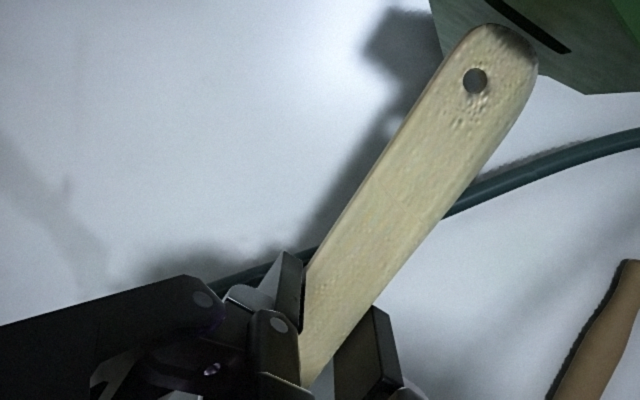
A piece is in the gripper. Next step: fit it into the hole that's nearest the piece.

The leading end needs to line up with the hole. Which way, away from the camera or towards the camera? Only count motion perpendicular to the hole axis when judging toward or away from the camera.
towards
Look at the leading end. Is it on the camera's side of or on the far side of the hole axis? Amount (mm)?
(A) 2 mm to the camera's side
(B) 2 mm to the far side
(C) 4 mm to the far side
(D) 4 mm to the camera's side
C
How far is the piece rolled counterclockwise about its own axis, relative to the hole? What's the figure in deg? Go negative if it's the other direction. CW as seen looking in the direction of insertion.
-5
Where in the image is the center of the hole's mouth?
(524, 23)
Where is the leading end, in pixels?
(517, 35)
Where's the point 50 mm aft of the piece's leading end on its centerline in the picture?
(418, 177)
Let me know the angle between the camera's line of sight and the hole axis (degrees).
72 degrees
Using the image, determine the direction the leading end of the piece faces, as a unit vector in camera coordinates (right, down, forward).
[0.55, -0.82, -0.13]
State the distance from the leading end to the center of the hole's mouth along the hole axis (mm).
2 mm
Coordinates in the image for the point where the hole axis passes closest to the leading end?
(519, 30)
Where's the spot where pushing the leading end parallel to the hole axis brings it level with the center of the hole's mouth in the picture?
(521, 28)
